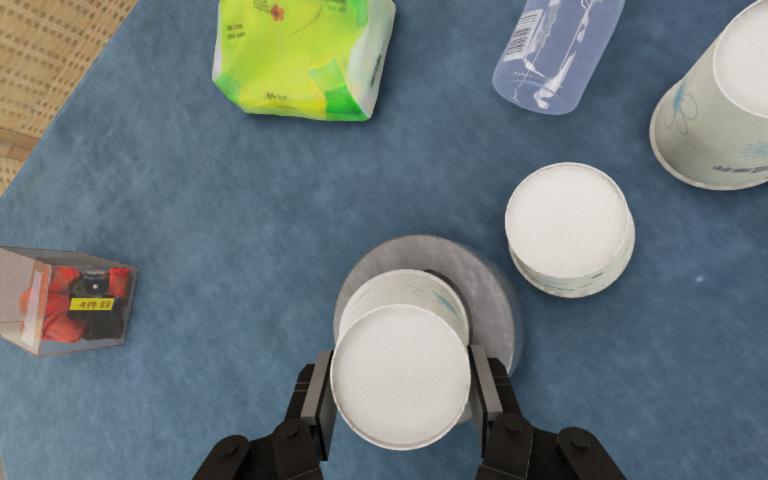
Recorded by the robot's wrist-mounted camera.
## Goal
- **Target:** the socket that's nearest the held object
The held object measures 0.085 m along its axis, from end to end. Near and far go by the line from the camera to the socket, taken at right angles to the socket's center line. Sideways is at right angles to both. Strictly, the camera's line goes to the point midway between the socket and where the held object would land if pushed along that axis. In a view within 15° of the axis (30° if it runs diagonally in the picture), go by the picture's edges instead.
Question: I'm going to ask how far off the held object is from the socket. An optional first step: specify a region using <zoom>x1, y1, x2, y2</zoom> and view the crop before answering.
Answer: <zoom>230, 160, 550, 480</zoom>
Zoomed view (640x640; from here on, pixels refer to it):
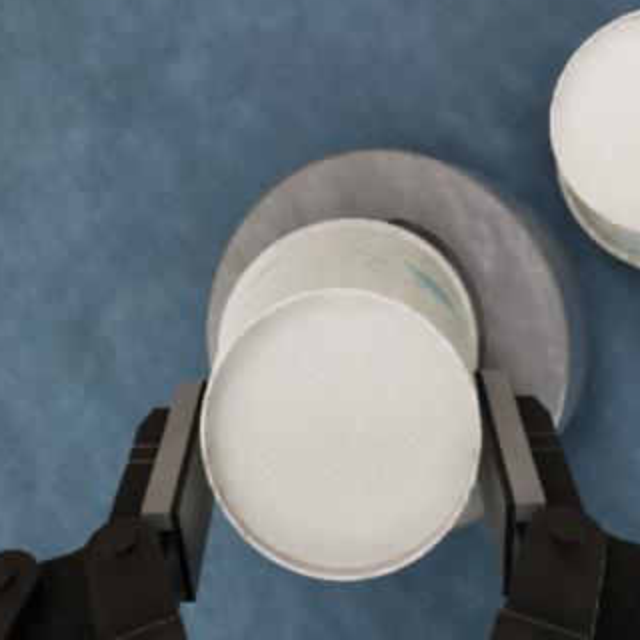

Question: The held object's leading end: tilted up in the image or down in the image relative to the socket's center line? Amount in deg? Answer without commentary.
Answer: up, 9 degrees

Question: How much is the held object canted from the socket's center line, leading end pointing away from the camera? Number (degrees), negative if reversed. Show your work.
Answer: Leading end at [350, 351]
50 mm back along its center line: [347, 391]
If it were straight, that would be at [269, 376]
The difference has a component of 64.6 px towards the camera
At about 3.89 px/mm, that's 64.6 / 3.89 = 16.6 mm
Its tail end leans asin(16.6 / 50) = 19° that way, so its leading end points away from the camera
Answer: 19
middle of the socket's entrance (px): [369, 340]
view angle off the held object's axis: 10 degrees
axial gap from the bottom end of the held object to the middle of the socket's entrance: 17.8 mm
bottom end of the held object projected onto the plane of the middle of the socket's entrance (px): [372, 344]
